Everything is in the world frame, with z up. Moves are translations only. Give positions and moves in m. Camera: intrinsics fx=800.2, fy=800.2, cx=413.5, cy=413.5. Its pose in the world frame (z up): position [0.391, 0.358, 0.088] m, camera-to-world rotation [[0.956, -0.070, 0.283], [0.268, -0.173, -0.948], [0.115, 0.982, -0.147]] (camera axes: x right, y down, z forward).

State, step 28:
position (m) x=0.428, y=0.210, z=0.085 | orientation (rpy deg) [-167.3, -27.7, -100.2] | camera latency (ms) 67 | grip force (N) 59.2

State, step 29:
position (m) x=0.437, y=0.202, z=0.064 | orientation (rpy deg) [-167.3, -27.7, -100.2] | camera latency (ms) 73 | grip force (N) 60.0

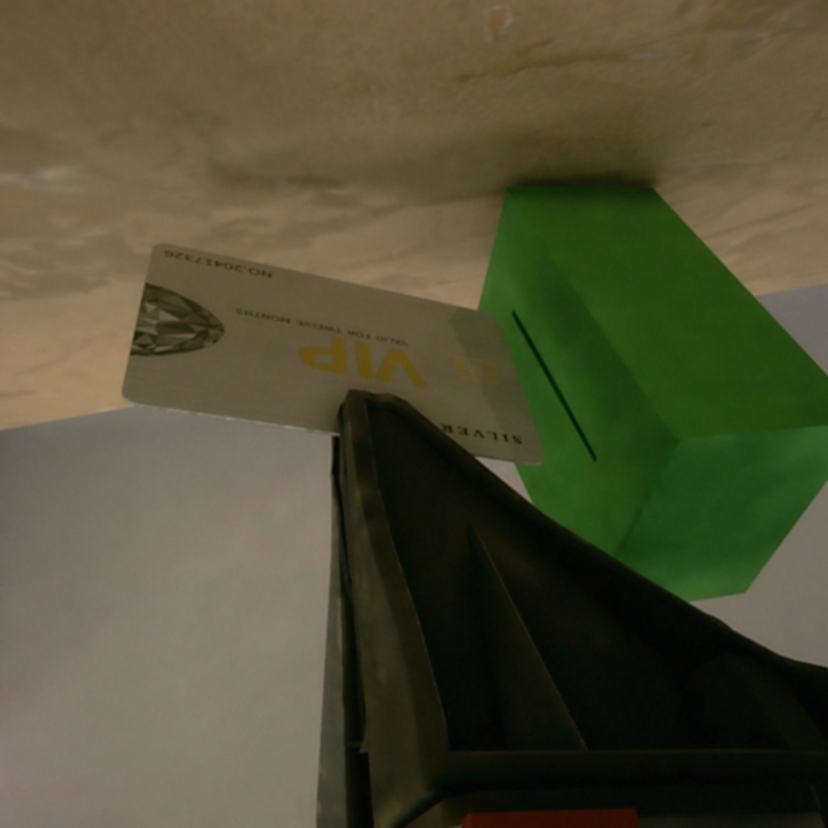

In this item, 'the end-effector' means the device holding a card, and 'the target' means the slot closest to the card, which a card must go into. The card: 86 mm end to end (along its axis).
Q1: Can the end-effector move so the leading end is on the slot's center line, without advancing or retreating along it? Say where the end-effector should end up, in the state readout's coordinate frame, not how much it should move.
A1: x=0.437, y=0.197, z=0.062
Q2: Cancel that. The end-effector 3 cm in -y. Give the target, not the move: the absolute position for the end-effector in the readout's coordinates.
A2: x=0.437, y=0.172, z=0.064
